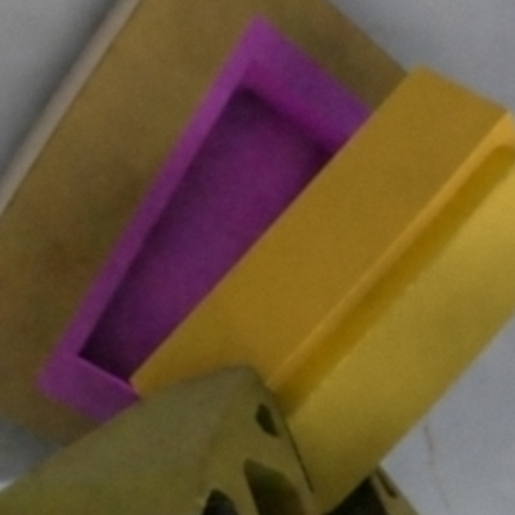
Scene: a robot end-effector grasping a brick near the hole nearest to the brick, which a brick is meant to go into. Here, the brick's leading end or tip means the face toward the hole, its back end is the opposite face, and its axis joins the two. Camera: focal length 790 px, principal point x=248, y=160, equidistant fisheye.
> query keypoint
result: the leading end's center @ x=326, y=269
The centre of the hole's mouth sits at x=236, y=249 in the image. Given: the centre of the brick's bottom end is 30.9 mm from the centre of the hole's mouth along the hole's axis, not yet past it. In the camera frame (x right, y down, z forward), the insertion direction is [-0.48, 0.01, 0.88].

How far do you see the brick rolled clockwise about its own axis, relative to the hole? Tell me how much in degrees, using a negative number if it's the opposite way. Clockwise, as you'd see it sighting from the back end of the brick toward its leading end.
3.7
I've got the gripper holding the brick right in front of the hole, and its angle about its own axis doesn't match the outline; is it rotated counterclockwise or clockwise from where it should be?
It's rotated 3.7° clockwise from where it should be.
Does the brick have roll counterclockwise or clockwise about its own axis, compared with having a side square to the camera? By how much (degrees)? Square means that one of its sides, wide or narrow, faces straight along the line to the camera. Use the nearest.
0.3° clockwise
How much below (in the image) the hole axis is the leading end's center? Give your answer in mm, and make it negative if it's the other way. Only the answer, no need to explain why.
0
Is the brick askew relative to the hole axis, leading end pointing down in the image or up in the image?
Up
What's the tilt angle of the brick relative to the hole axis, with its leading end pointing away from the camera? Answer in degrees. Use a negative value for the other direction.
-10.3
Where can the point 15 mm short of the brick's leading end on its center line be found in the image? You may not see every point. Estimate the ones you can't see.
x=384, y=321
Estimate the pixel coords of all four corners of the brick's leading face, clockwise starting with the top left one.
x=417, y=62, x=488, y=174, x=246, y=440, x=128, y=379
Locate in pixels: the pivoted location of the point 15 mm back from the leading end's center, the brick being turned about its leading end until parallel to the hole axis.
x=385, y=281
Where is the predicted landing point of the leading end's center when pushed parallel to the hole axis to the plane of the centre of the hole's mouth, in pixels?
x=236, y=252
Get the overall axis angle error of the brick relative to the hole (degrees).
25.2
